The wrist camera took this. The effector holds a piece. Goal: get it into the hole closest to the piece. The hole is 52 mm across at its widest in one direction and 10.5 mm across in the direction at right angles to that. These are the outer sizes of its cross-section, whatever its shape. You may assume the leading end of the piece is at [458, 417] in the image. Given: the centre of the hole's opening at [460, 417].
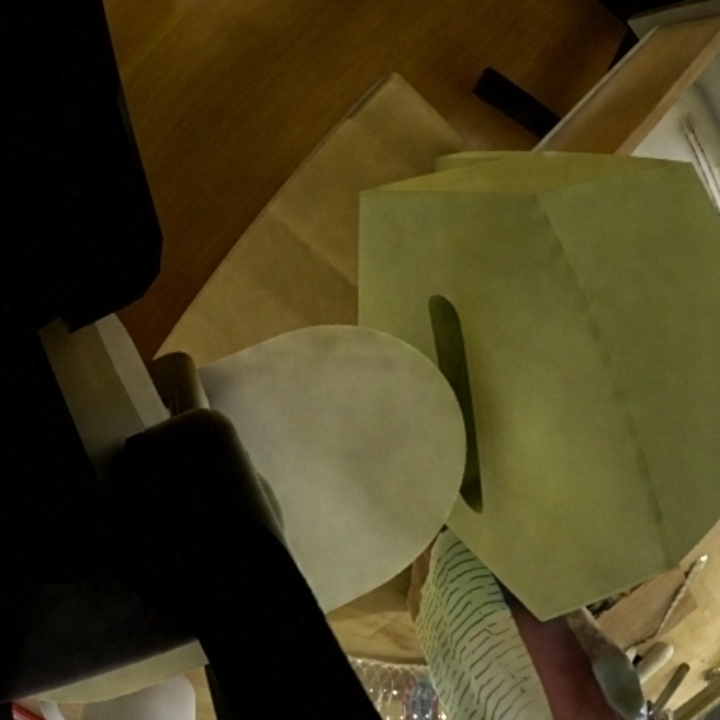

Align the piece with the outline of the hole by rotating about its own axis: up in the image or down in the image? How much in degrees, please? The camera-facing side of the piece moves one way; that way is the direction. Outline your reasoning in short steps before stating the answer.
Across its leading end, its midline runs from [450, 375] to [466, 456]
Matched to the hole, that would run from [452, 376] to [464, 455]
So it's rolled about 4° up in the image
So: down, 4°
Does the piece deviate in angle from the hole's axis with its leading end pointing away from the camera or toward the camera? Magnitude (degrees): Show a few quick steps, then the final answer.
If it were straight, the piece would be seen about 65° from end-on
It's seen about 65° from end-on
Its tail end leans 65 - 65 = 0°
So: 0°
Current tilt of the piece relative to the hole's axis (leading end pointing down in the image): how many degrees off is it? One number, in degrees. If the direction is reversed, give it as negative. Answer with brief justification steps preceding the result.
Leading end at [458, 417]
30 mm back along its center line: [302, 496]
If it were straight, that would be at [301, 493]
The difference has a component of 3.2 px down in the image
At about 6.31 px/mm, that's 3.2 / 6.31 = 0.5 mm
Its tail end leans asin(0.5 / 30) = 1° that way, so its leading end points up in the image
So: -1
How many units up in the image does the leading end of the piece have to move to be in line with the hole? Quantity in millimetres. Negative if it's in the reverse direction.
-0.1
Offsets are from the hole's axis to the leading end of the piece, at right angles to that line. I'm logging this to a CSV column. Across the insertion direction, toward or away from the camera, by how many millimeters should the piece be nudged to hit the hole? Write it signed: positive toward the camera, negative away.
-10.7
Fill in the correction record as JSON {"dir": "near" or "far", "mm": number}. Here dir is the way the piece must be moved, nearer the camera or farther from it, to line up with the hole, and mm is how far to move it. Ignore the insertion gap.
{"dir": "far", "mm": 10.7}
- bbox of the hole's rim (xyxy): [429, 295, 482, 513]
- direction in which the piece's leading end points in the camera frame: [0.88, -0.39, 0.29]
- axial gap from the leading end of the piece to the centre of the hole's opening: 5.2 mm
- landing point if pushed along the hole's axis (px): [482, 406]
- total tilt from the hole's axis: 1°
